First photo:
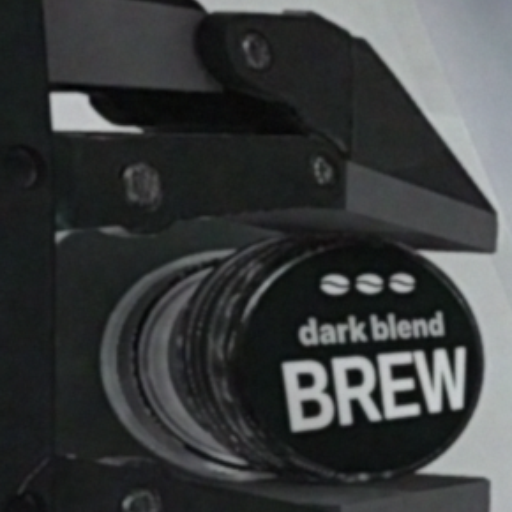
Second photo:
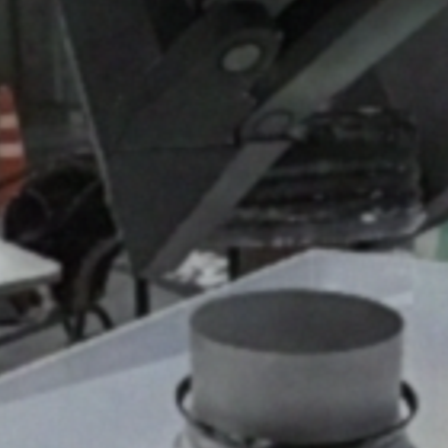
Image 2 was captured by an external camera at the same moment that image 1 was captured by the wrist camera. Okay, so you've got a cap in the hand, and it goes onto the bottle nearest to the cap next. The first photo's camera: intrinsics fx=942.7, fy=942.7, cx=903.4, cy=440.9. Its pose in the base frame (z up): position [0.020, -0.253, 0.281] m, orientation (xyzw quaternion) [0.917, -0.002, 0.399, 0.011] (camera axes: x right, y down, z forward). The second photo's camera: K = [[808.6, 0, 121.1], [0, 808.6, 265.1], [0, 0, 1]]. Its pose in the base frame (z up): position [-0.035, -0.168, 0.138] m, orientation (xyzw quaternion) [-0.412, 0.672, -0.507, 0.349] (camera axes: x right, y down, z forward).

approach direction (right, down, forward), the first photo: [-0.73, -0.02, 0.68]
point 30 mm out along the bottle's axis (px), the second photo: x=293, y=128
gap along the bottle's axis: 13.3 mm
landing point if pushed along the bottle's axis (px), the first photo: x=292, y=361
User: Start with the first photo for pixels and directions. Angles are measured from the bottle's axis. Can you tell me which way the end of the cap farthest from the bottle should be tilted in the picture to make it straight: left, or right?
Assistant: Left
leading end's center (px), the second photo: x=293, y=236
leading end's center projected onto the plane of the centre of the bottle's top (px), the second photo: x=293, y=317
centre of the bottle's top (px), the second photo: x=293, y=317
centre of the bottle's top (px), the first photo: x=292, y=361
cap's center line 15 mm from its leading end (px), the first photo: x=364, y=360
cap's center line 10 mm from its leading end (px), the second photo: x=290, y=172
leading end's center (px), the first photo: x=316, y=358
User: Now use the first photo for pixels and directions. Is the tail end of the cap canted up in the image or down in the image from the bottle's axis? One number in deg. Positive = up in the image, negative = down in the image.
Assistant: -3
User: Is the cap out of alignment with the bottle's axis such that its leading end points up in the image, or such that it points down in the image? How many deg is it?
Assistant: up, 3 degrees
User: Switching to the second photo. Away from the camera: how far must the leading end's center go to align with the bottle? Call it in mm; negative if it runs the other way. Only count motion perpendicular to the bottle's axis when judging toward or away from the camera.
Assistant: 0.0
